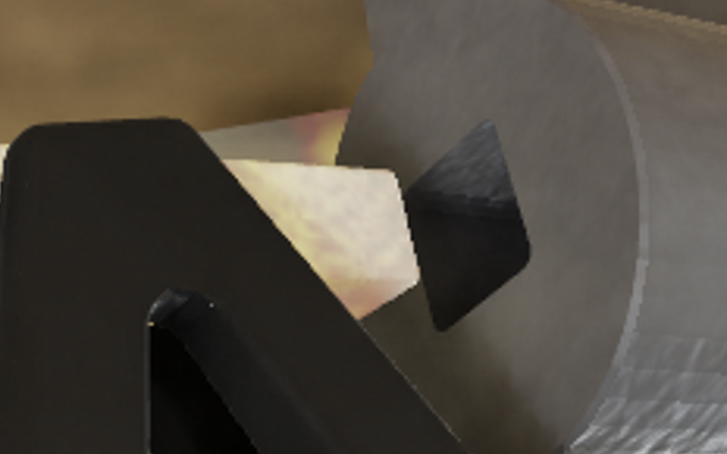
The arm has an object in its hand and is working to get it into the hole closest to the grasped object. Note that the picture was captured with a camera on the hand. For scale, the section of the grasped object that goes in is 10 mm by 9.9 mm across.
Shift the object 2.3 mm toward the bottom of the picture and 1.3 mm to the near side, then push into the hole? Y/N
No. That move goes the wrong way. Tilt the object's rear end 4° toward the top of the picture and 2° to the near side, pivoting on its leading end. Twist it 4° counterclockwise, as seen from its rear end. Shift the object 2.3 mm toward the top of the picture and 1.3 mm to the near side. Then slide it straight in.
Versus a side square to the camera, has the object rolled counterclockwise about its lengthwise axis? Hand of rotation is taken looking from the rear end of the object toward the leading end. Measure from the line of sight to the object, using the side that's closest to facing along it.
yes
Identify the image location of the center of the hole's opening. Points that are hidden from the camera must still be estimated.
(464, 225)
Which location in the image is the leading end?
(384, 245)
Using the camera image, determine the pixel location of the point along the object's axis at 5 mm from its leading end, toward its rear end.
(331, 244)
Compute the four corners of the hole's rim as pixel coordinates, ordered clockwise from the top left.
(399, 191), (491, 113), (535, 263), (436, 337)
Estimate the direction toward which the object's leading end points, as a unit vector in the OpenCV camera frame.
[0.86, 0.14, 0.49]
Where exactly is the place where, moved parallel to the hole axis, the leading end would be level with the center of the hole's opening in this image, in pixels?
(451, 253)
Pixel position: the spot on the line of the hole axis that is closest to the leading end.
(396, 217)
